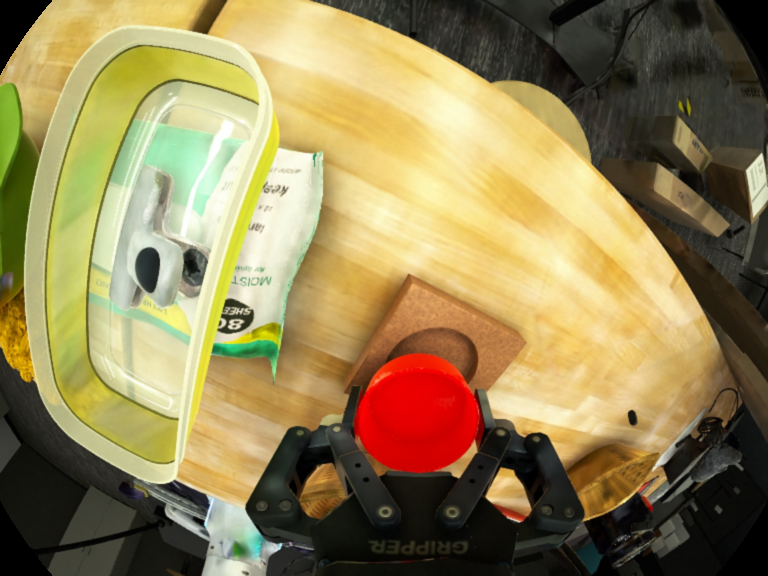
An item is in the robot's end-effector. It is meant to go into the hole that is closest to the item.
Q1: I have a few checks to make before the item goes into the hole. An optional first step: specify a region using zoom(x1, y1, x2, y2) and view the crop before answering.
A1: zoom(290, 240, 540, 490)
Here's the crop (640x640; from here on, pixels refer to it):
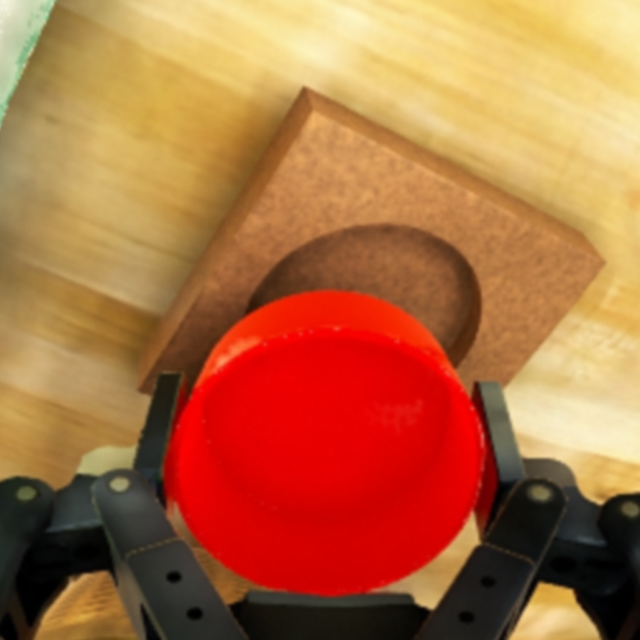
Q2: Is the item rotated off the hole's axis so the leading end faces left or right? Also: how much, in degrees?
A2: 3 degrees right
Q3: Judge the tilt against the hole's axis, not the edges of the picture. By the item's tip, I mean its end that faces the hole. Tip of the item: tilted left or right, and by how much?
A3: Right by 3°
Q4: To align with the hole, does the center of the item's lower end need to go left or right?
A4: right
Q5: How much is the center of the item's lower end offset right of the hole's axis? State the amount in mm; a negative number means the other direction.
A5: -16.1
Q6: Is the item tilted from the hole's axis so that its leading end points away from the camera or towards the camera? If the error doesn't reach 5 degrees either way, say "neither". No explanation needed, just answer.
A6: away
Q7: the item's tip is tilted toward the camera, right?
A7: no
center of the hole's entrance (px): [364, 330]
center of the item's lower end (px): [326, 412]
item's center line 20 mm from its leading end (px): [327, 446]
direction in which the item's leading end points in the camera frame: [0.09, -0.07, 0.99]
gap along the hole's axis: 29.7 mm
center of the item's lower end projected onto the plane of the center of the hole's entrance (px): [312, 344]
